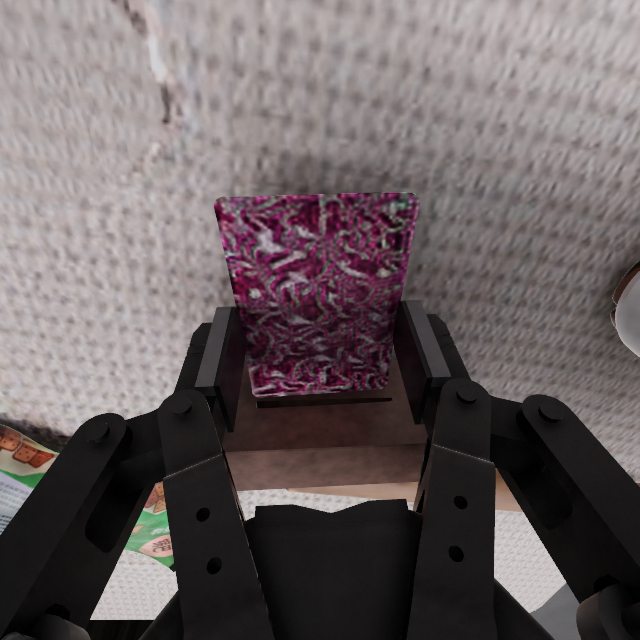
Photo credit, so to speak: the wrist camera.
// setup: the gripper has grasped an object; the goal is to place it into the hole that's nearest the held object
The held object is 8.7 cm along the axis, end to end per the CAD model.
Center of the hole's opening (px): (325, 402)
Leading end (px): (320, 393)
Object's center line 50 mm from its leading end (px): (318, 301)
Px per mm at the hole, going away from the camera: 1.7
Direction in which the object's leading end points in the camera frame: [0.01, 0.75, 0.66]
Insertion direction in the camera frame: [-0.02, 0.84, 0.55]
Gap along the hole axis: 5.8 mm
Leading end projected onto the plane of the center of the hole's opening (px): (320, 402)
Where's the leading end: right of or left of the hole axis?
Left
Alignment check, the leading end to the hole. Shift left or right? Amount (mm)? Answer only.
Right, 2.3 mm
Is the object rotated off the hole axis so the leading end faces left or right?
Right
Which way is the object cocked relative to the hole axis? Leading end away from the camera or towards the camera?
Away
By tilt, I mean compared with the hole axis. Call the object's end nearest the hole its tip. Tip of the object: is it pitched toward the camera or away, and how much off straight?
Away, 8°
